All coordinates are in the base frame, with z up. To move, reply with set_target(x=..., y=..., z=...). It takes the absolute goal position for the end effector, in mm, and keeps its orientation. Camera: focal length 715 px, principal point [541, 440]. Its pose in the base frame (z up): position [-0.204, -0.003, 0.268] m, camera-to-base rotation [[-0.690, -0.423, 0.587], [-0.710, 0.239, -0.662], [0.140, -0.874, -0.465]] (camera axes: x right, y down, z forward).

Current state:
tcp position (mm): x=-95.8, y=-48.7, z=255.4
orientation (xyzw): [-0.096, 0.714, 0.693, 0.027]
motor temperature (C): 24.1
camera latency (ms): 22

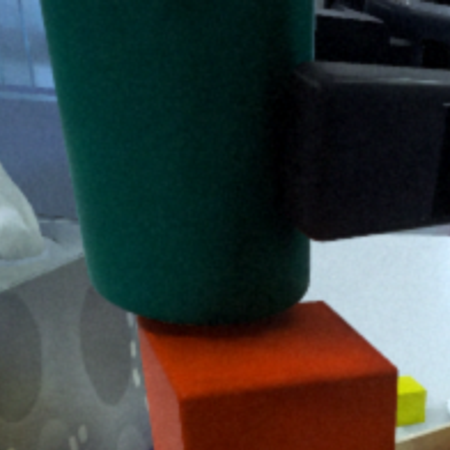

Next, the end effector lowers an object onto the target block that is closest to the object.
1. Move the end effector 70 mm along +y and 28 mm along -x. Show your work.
Now at x=-95.8, y=-48.7, z=255.4
Move by x=-28.0, y=70.0, z=0.0
x: -95.8 - 28.0 = -123.8
y: -48.7 + 70.0 = 21.3
z: 255.4 + 0.0 = 255.4
Final answer: set_target(x=-123.8, y=21.3, z=255.4)

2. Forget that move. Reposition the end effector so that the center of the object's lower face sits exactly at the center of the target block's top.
set_target(x=-112.8, y=-49.8, z=251.9)
